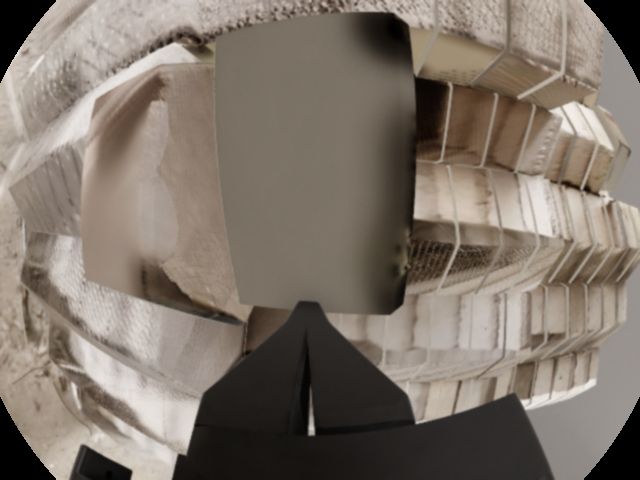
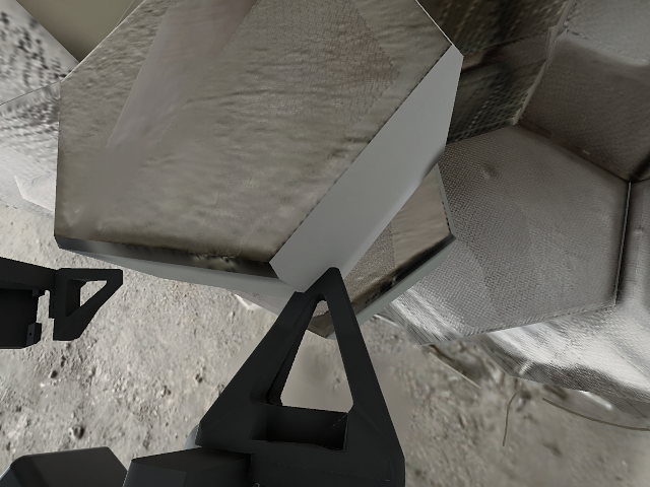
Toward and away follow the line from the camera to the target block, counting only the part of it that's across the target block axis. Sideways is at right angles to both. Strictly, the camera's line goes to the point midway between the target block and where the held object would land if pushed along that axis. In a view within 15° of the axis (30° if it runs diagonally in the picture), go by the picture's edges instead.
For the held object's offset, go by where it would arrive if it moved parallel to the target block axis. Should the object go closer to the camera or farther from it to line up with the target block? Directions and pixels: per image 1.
Closer

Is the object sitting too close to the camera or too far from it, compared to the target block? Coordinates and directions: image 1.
Too far

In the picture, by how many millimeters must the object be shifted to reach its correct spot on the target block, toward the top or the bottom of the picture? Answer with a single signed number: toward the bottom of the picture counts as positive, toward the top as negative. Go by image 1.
+21 mm

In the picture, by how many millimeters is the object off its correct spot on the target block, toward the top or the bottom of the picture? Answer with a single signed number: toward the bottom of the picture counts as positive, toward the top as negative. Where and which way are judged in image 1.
-21 mm

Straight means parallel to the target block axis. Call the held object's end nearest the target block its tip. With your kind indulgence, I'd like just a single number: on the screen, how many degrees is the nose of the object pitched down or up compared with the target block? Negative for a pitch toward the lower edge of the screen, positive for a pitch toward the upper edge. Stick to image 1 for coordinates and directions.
-2°

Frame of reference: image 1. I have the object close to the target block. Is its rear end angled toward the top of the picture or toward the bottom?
Top
